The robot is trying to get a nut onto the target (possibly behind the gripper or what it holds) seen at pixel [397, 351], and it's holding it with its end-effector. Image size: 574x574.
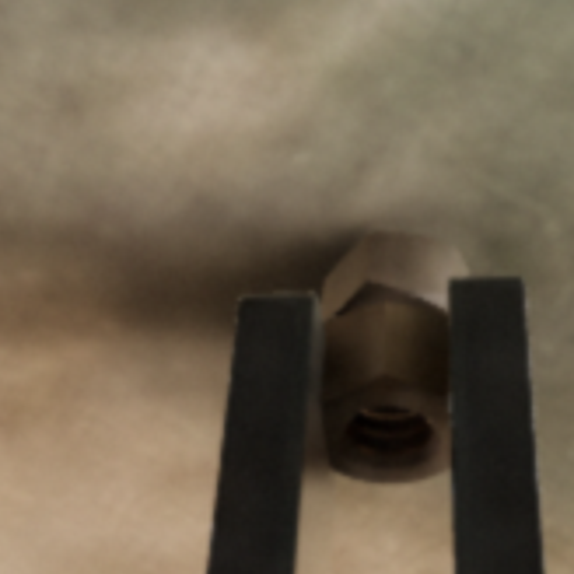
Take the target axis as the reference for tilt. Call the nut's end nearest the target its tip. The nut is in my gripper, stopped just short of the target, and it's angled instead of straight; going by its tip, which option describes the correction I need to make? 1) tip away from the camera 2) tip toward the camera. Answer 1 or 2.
1

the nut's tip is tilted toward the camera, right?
yes

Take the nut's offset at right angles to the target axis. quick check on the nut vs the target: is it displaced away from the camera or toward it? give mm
toward the camera, 3.3 mm

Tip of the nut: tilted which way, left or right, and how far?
4° to the left

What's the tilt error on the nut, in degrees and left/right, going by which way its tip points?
4° left
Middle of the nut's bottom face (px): [390, 352]
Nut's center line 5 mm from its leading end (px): [390, 400]
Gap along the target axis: 3.7 mm
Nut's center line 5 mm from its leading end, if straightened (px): [386, 392]
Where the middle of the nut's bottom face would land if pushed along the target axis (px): [393, 324]
